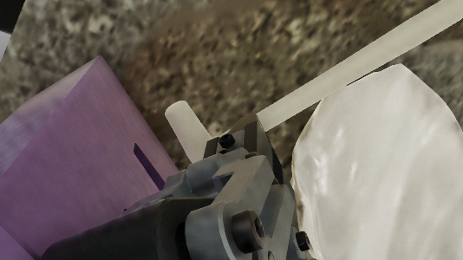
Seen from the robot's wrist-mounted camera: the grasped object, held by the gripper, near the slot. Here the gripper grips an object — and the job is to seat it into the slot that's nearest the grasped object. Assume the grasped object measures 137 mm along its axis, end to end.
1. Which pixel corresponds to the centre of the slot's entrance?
[167, 193]
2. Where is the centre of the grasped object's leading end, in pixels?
[192, 163]
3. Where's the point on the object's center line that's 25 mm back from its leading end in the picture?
[240, 135]
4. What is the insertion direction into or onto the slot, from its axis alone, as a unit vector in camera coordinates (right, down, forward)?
[-0.87, 0.47, 0.17]
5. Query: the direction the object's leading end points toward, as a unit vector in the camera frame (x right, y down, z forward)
[-0.85, 0.51, 0.10]
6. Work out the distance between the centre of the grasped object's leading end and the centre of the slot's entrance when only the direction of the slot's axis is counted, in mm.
17
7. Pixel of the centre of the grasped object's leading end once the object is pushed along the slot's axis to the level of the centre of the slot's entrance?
[160, 181]
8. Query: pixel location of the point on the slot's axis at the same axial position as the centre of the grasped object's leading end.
[199, 176]
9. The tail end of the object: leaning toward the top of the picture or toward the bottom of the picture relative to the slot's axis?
up
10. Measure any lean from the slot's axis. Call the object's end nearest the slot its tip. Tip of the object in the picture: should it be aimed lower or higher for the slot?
higher
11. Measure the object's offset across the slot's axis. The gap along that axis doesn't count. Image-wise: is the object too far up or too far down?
Too far up
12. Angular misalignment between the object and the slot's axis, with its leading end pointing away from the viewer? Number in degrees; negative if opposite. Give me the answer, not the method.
-4
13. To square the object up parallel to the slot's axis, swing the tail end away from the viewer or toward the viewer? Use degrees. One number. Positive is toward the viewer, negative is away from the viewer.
4
